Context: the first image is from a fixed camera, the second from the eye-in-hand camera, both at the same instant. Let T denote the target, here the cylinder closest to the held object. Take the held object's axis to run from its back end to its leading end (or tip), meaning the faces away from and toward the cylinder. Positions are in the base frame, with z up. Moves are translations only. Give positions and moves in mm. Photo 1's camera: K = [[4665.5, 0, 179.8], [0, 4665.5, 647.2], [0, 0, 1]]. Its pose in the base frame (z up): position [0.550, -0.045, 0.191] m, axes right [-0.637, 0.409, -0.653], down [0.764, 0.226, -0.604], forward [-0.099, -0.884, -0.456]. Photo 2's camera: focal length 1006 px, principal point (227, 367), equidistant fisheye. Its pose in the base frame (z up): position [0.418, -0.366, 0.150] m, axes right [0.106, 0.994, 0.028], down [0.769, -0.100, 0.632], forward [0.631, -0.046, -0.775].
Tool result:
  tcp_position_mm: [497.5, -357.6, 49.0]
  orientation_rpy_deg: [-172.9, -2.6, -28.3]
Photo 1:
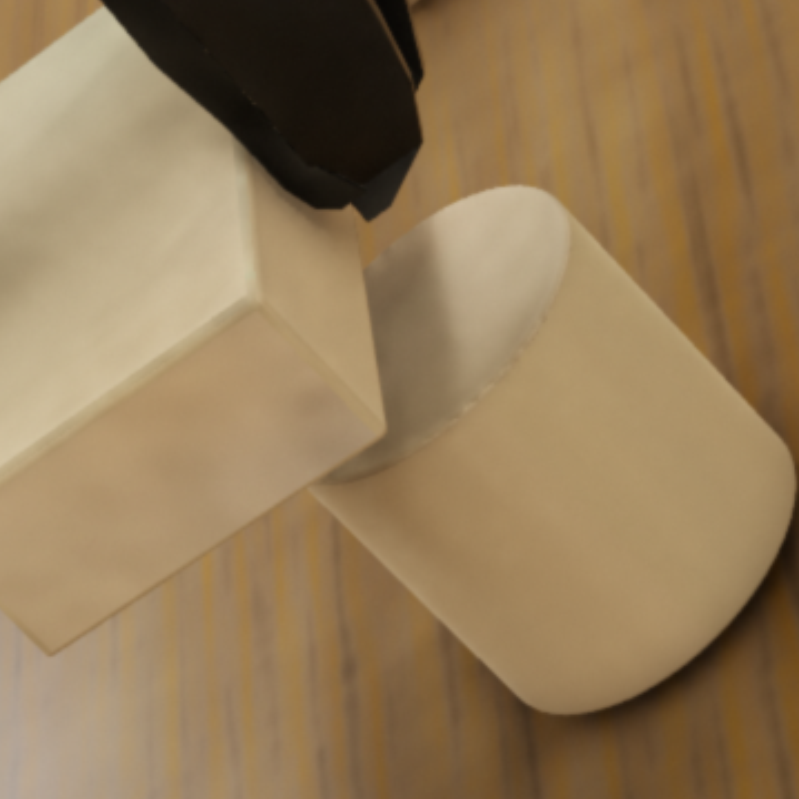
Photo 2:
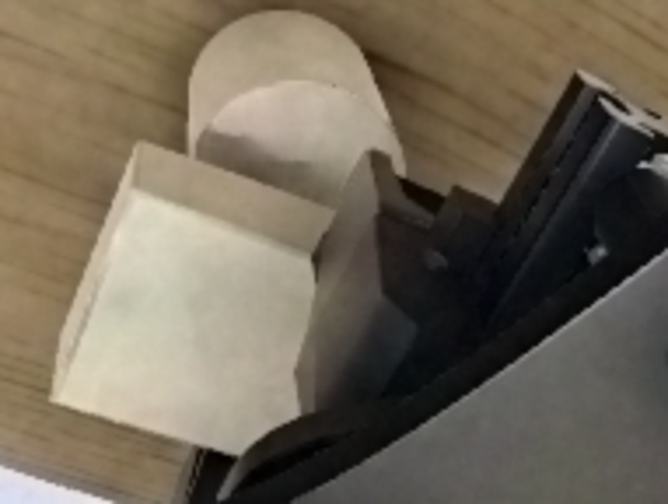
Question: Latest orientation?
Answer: [-172.9, -2.6, -28.3]

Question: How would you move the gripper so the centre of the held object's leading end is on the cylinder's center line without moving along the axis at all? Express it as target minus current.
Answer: [-12.5, -0.7, 0.0]
